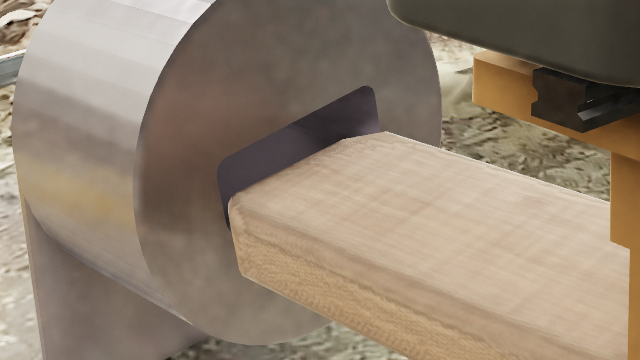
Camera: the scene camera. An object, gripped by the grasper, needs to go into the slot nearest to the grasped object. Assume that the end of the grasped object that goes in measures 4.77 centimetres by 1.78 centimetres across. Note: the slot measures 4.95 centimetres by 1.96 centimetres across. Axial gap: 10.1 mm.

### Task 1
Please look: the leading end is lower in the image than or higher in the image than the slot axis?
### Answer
lower

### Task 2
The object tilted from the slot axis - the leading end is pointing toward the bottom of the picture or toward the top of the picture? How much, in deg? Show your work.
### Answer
Leading end at (295,193)
50 mm back along its center line: (450,253)
If it were straight, that would be at (451,256)
The difference has a component of 2.4 px toward the top of the picture
At about 5.0 px/mm, that's 2.4 / 5.0 = 0.5 mm
Its rear end leans asin(0.5 / 50) = 1° that way, so its leading end points toward the bottom of the picture
Answer: 1° down

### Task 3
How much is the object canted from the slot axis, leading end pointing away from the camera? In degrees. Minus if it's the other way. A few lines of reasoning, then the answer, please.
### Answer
If it were straight, the object would be seen about 43° from end-on
It's seen about 42° from end-on
Its rear end leans 43 - 42 = 1° nearer to the camera, so its leading end points further from the camera
Answer: +1

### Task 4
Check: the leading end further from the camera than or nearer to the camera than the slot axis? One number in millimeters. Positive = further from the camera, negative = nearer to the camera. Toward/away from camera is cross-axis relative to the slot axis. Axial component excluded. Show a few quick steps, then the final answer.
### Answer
Leading end at (295,193), slot at (303,157)
Gap along the axis ≈ 10.1 mm
Pushed straight in, it lands at (268,182)
Its miss has a component of 23.8 px nearer to the camera
Scale that way ≈ 3.17 px/mm
Offset = 23.8 / 3.17 = 7.5 mm
Answer: -7.5

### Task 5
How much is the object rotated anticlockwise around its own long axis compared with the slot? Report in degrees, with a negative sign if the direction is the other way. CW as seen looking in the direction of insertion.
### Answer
-1

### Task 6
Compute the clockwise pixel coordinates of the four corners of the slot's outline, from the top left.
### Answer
(212,164), (372,81), (384,152), (230,238)

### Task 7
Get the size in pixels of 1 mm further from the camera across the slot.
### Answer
3.1

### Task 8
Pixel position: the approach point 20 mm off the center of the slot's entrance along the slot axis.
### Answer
(359,178)

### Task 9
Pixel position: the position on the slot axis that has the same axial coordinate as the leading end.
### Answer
(330,168)
